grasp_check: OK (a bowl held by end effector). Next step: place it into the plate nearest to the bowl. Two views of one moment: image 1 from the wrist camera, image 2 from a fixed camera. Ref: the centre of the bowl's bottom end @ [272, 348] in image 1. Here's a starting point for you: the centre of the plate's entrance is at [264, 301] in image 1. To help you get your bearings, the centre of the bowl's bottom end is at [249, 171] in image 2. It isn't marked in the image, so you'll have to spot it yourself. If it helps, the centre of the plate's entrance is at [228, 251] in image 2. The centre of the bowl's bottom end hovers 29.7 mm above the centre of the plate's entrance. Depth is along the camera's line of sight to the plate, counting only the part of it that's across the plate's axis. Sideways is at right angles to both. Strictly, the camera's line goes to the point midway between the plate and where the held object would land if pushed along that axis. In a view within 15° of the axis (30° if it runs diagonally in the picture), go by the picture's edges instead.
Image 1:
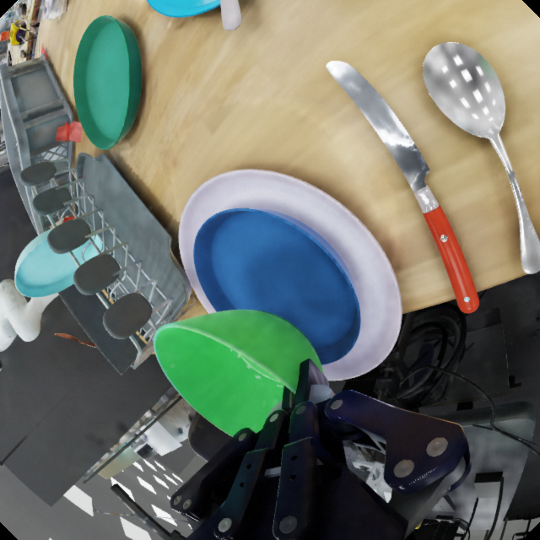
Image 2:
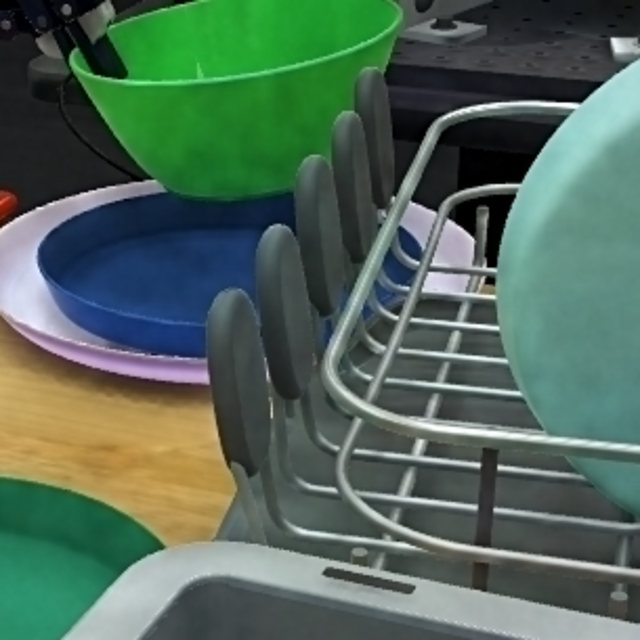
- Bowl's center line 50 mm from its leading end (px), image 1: [243, 388]
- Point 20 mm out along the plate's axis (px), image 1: [253, 314]
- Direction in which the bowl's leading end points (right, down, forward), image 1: [0.47, -0.46, 0.75]
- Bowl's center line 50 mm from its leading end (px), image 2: [238, 72]
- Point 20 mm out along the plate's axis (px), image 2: [229, 212]
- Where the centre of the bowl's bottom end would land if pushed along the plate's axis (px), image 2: [248, 228]
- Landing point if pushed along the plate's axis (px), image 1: [288, 326]
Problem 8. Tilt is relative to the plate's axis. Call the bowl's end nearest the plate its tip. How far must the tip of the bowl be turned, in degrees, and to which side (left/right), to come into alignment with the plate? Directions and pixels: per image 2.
7 degrees, left
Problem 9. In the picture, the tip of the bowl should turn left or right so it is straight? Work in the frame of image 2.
left
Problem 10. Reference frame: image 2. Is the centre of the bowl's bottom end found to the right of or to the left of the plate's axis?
Right
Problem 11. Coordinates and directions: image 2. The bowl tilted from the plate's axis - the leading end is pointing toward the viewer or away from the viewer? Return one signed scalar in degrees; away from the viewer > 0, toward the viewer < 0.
0
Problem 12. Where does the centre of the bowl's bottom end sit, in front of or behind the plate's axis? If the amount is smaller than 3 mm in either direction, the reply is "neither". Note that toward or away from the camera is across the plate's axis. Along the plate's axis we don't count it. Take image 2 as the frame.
Behind
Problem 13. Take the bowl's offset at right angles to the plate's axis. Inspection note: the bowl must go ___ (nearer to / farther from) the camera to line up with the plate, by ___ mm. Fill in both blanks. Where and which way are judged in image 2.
Nearer to, 33.2 mm
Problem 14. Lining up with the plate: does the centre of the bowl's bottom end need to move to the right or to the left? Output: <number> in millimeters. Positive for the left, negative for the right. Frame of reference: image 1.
32.9
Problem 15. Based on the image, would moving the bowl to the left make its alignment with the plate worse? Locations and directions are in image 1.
No
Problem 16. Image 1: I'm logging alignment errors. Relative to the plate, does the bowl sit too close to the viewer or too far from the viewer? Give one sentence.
It sits too far from the viewer.
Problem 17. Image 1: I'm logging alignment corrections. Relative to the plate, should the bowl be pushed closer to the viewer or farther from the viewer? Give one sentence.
It should be pushed closer to the viewer.
